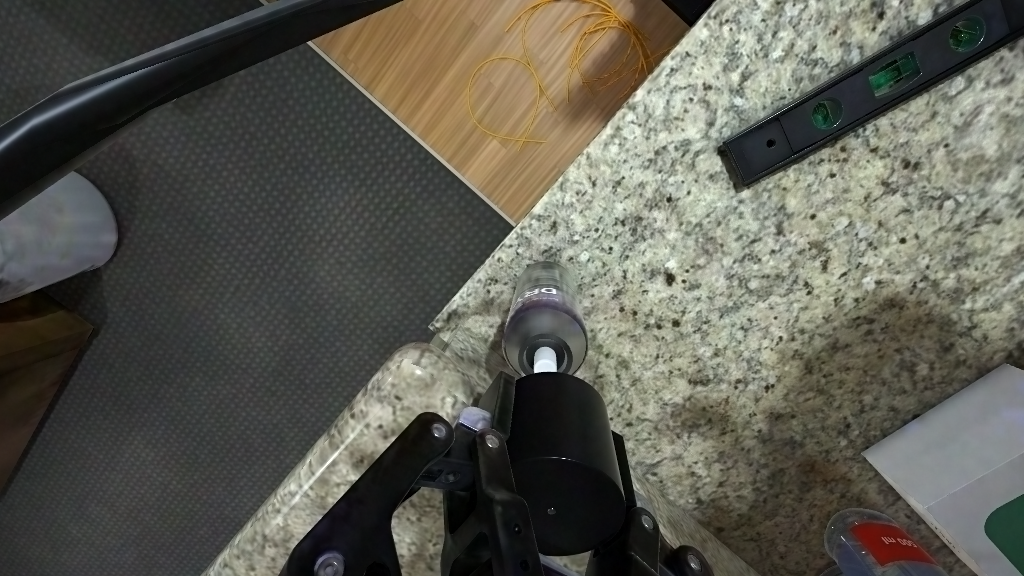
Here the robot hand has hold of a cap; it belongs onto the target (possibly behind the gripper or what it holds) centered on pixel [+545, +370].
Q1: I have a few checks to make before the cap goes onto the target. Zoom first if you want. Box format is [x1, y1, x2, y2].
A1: [440, 330, 620, 510]
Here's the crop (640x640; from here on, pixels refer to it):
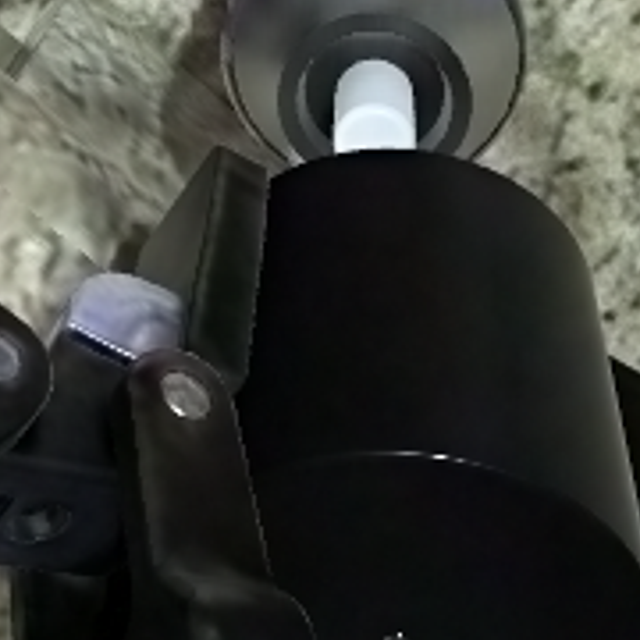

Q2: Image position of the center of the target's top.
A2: (374, 144)

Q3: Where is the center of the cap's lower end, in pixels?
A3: (392, 311)

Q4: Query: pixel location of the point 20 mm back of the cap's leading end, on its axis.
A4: (394, 434)

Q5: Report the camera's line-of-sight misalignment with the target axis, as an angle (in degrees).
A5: 27.0

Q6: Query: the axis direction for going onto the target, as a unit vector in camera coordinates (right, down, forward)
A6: [0.08, -0.26, 0.96]

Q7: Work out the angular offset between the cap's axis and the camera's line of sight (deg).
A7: 42.4

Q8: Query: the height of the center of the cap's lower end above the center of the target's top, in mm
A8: 27

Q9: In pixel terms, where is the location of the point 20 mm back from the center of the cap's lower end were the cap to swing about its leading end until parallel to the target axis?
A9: (393, 411)

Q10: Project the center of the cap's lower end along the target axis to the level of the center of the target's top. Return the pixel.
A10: (390, 205)

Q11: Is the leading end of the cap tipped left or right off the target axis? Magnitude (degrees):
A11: 0.2 deg left

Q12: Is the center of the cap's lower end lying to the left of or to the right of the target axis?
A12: right

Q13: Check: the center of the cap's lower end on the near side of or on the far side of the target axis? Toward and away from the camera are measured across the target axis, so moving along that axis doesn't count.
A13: far side

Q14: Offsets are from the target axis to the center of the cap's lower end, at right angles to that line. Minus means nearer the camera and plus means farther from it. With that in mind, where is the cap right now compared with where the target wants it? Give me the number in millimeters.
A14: +10 mm

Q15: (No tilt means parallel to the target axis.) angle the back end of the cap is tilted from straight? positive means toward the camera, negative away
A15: -9.2°

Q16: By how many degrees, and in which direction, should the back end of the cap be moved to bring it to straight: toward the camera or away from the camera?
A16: 9.2°, toward the camera
